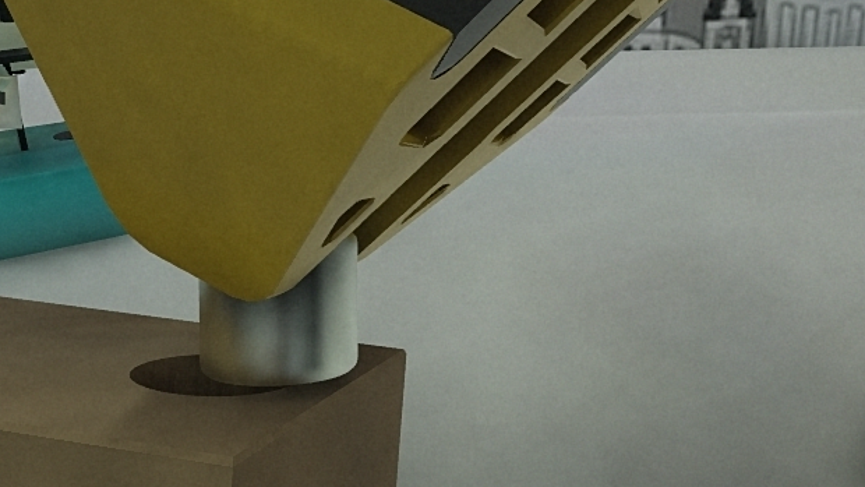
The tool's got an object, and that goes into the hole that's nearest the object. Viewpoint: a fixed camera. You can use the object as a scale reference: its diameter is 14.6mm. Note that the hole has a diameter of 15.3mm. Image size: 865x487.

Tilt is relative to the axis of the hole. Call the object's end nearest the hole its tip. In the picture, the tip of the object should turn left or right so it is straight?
left
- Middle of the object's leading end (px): [280, 368]
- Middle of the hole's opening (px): [216, 373]
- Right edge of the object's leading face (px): [357, 365]

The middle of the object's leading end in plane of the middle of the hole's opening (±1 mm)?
Yes
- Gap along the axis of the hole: 0.0007 m
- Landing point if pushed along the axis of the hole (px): [279, 376]
